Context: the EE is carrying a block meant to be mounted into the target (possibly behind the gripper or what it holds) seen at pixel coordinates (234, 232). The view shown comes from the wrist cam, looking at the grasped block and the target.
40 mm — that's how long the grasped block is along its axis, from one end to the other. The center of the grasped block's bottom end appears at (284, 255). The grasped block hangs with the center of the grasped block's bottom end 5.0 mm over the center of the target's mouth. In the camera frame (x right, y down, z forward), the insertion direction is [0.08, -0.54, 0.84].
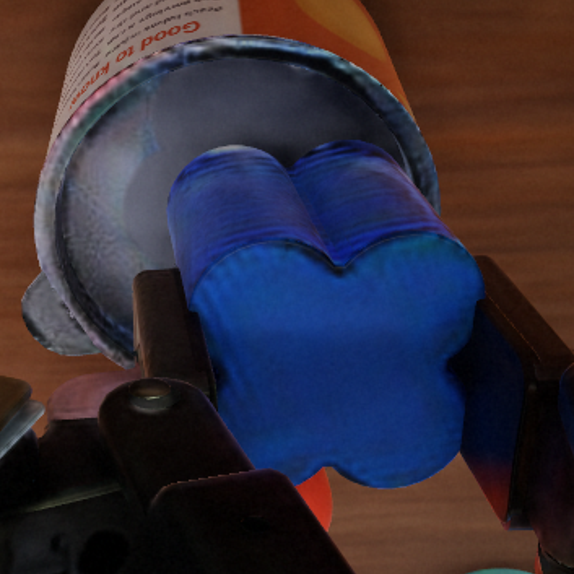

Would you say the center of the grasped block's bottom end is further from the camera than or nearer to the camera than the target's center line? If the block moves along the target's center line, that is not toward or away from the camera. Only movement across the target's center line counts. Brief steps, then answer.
Leading end at (284, 255), target at (234, 232)
Gap along the axis ≈ 5.0 mm
Pushed straight in, it lands at (282, 240)
Its miss has a component of 13.4 px further from the camera
Scale that way ≈ 5.52 px/mm
Offset = 13.4 / 5.52 = 2.4 mm
Answer: Further
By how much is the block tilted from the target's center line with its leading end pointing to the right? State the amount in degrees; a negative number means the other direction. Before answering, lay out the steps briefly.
Leading end at (284, 255)
30 mm back along its center line: (319, 337)
If it were straight, that would be at (299, 360)
The difference has a component of 22.5 px to the right
At about 7.52 px/mm, that's 22.5 / 7.52 = 3.0 mm
Its tail end leans asin(3.0 / 30) = 6° that way, so its leading end points to the left
Answer: -6
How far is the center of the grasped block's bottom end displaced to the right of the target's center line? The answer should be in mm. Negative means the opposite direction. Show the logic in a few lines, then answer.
Leading end at (284, 255), target at (234, 232)
Gap along the axis ≈ 5.0 mm
Pushed straight in, it lands at (282, 240)
Its miss has a component of 46.9 px to the right
Scale that way ≈ 6.31 px/mm
Offset = 46.9 / 6.31 = 7.4 mm
Answer: 7.4
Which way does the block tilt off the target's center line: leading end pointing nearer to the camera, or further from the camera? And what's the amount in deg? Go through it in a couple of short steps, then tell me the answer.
If it were straight, the block would be seen about 29° from end-on
It's seen about 24° from end-on
Its tail end leans 29 - 24 = 5° nearer to the camera, so its leading end points further from the camera
Answer: Further, 5 deg
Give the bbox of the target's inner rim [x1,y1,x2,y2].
[56, 61, 418, 380]
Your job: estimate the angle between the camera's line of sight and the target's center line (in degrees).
28 deg
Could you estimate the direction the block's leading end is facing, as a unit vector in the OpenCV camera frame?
[0.01, -0.44, 0.90]
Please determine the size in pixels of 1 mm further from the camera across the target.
5.5
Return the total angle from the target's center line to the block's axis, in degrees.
8 deg
